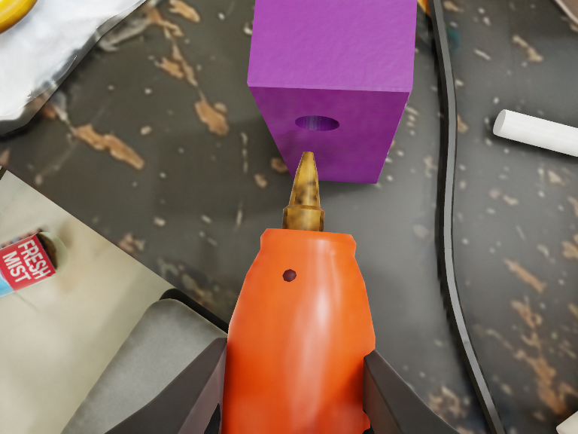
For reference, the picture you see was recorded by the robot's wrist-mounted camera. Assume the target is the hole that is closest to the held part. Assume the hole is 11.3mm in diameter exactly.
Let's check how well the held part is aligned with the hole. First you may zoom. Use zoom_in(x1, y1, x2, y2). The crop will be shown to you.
zoom_in(200, 50, 440, 290)
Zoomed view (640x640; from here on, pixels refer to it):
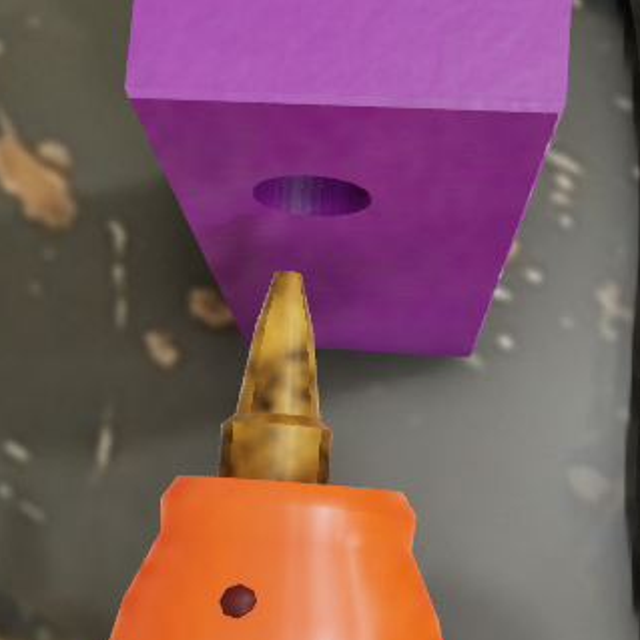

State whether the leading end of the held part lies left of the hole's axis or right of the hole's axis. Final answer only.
left

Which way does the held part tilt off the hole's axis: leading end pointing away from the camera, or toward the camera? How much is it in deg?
toward, 4.3 degrees

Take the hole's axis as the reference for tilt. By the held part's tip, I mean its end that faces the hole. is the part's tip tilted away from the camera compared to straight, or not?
no

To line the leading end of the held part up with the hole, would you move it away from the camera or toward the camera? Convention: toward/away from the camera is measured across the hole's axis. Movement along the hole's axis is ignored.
away

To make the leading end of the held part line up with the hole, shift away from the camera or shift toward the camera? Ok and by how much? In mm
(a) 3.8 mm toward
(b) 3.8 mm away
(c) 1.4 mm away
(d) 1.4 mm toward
b
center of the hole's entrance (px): (311, 196)
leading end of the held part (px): (288, 273)
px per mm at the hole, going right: 10.6
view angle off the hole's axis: 70.9 degrees
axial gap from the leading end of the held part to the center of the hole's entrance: 8.7 mm
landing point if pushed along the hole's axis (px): (295, 181)
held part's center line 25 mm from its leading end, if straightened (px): (265, 550)
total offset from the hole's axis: 4.1 mm
